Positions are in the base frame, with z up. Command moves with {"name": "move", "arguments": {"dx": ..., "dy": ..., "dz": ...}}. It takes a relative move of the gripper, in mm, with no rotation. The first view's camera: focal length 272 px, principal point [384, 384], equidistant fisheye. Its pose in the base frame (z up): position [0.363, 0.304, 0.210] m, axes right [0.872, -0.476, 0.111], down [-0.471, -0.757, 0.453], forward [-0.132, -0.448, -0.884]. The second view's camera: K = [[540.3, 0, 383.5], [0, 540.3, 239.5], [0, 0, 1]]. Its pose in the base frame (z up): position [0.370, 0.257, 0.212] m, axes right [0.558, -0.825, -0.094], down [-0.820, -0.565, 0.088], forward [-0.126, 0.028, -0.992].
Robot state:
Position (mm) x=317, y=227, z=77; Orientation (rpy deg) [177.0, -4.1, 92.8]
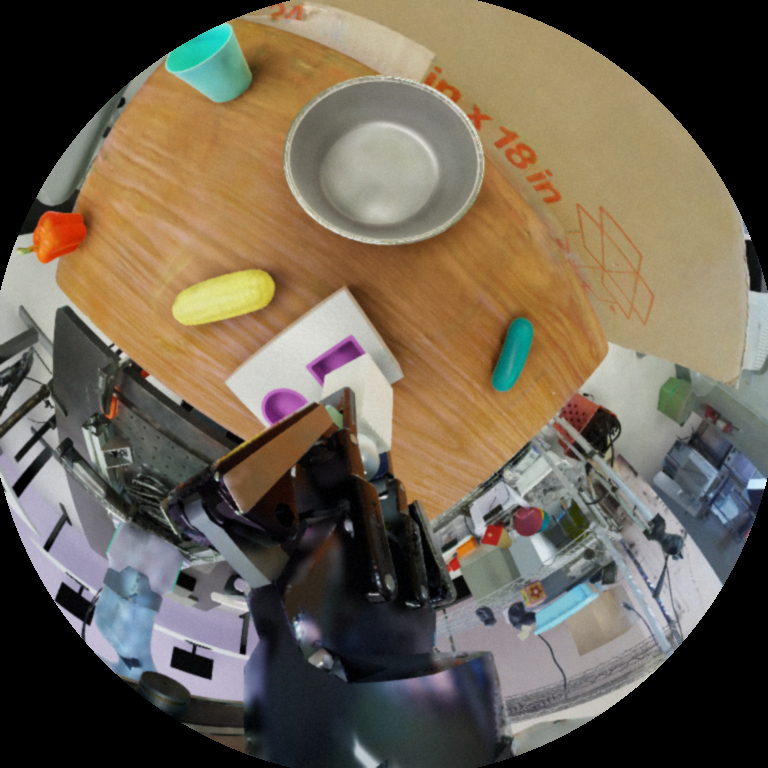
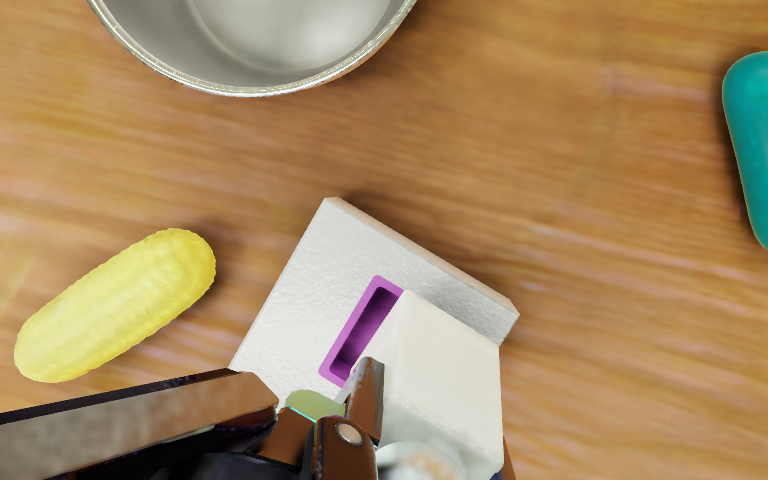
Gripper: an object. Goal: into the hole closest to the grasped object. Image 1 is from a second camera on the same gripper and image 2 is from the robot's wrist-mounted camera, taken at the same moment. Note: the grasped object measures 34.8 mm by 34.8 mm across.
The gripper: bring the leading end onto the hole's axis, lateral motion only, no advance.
{"name": "move", "arguments": {"dx": -9, "dy": 6, "dz": 0}}
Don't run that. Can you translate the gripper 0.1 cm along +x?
{"name": "move", "arguments": {"dx": 1, "dy": 0, "dz": 0}}
